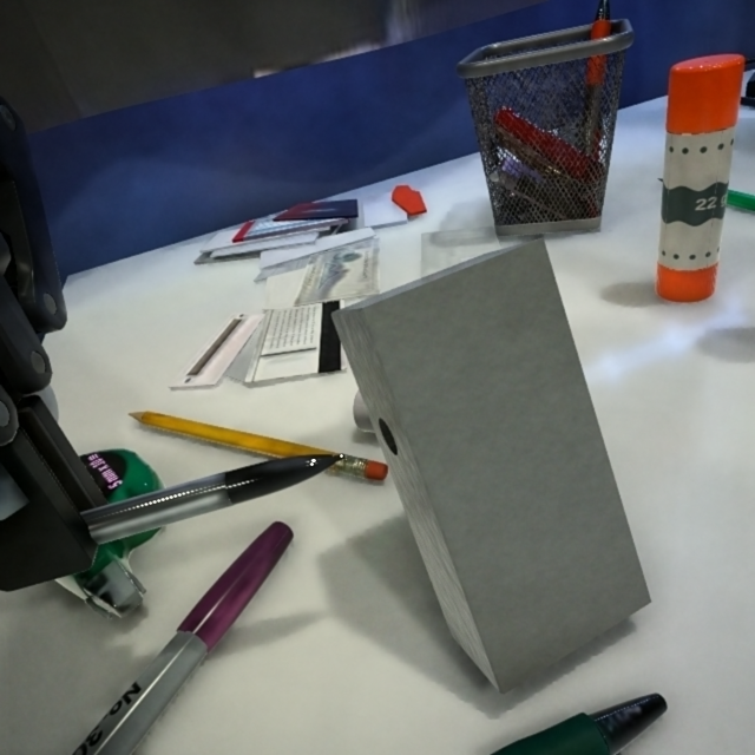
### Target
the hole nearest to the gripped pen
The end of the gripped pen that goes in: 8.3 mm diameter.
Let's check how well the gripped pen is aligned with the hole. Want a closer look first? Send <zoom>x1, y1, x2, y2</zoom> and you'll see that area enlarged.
<zoom>220, 320, 490, 590</zoom>
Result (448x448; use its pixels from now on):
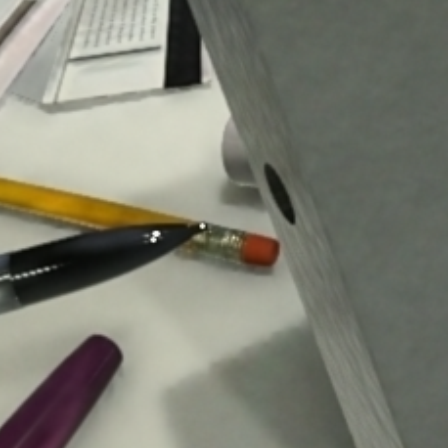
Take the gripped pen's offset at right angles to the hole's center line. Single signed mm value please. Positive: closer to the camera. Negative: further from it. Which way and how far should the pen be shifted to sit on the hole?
5.7
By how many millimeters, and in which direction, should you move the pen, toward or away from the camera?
5.7 mm toward the camera
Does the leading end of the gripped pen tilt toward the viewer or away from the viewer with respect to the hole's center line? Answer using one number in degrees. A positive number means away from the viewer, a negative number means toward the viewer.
-11
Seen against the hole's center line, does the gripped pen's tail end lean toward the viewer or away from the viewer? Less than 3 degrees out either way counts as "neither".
Away
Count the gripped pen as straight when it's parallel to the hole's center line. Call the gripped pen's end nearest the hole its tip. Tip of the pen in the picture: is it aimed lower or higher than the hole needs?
lower
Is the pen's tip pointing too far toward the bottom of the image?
Yes
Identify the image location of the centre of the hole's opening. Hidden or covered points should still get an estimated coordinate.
[279, 193]
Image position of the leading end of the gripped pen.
[207, 226]
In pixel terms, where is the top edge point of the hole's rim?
[265, 162]
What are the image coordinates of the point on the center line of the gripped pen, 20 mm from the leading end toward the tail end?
[75, 263]
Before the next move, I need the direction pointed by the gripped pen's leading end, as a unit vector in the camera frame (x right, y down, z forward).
[0.96, -0.26, 0.04]
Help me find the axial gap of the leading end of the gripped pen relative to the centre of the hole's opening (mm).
10.5
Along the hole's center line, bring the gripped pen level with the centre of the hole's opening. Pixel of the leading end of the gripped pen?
[271, 197]
